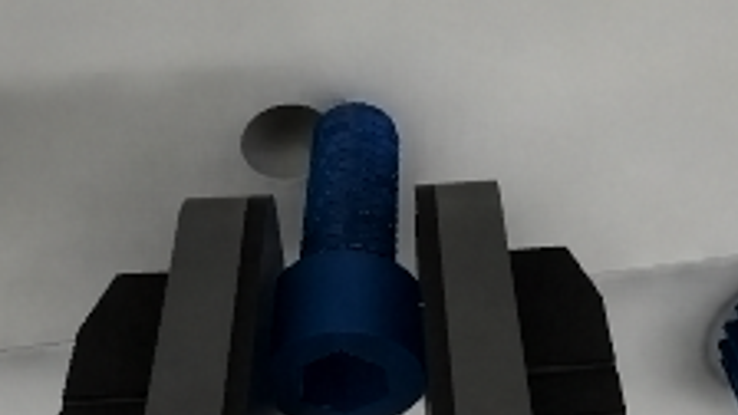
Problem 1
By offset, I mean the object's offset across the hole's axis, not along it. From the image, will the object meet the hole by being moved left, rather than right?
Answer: Yes

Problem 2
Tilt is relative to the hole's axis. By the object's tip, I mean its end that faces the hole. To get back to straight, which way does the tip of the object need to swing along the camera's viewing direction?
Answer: Away from the camera

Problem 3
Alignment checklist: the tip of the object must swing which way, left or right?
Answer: left

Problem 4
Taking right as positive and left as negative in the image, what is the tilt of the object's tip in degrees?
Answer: 6.8°

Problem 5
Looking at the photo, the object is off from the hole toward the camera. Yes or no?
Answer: Yes
